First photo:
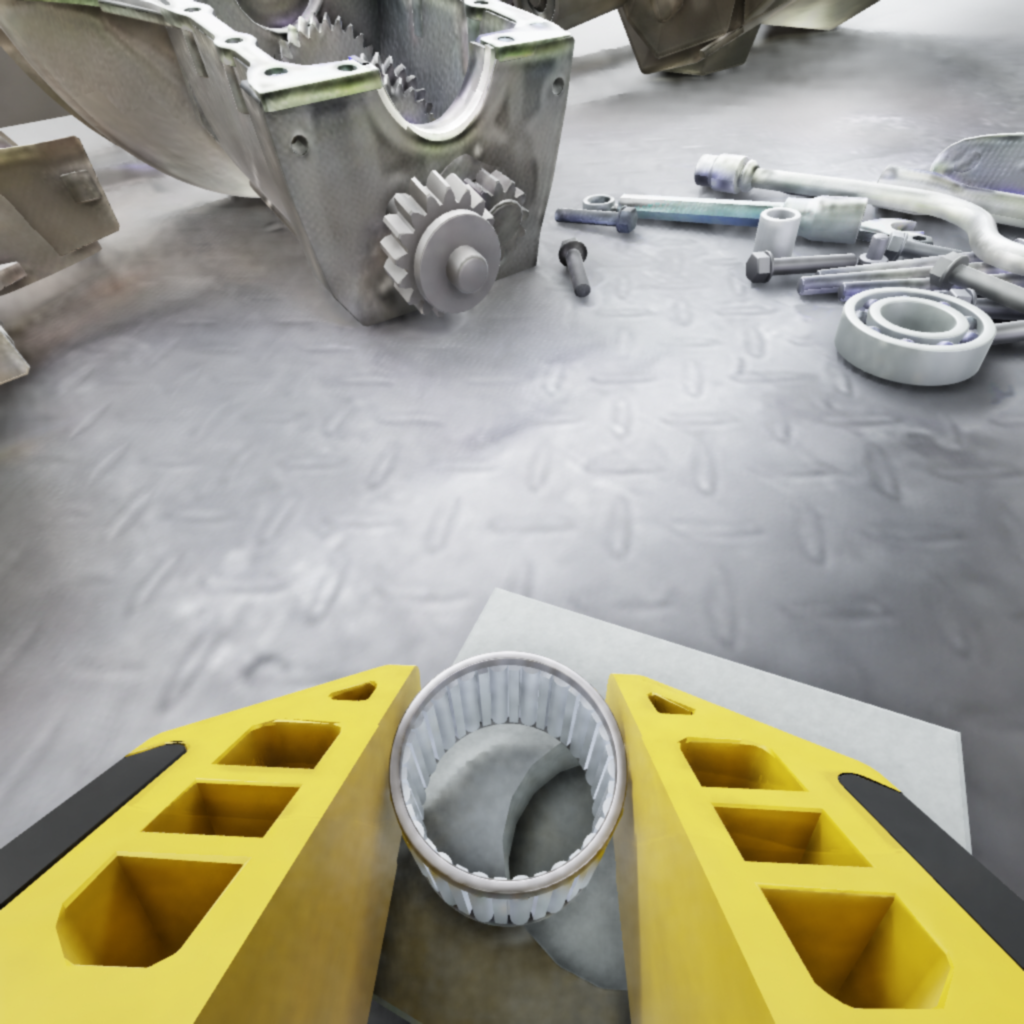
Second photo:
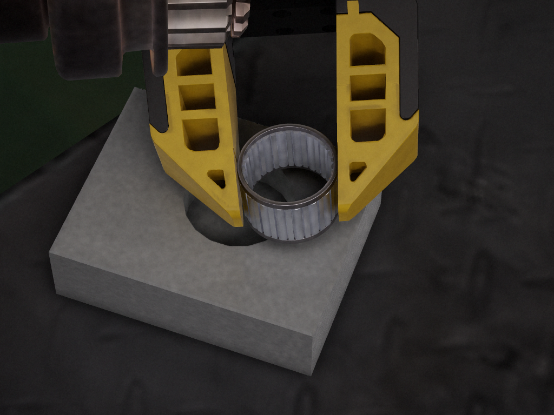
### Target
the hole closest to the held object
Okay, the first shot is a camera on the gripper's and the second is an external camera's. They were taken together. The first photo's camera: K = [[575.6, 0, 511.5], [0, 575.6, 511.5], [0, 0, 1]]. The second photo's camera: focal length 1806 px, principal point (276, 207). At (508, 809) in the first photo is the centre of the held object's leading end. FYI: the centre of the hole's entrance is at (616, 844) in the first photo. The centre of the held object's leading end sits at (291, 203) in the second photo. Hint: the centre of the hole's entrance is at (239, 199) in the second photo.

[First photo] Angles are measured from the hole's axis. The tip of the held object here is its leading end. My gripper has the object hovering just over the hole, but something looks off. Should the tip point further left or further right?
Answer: Further right.

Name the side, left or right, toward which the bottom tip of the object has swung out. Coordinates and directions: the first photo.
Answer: left

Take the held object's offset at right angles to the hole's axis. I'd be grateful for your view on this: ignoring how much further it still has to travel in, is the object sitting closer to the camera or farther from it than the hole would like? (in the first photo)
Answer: farther

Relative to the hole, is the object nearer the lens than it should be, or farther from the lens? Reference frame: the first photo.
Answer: Farther
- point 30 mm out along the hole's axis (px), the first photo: (630, 772)
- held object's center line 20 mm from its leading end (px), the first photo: (508, 761)
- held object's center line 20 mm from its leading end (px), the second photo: (288, 168)
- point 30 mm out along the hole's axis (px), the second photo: (237, 145)
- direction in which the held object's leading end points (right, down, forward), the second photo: [0.07, 0.56, 0.83]
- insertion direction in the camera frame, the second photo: [-0.01, 0.56, 0.83]
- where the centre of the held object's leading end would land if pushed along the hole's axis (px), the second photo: (291, 208)
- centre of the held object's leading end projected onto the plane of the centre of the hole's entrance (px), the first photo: (509, 815)
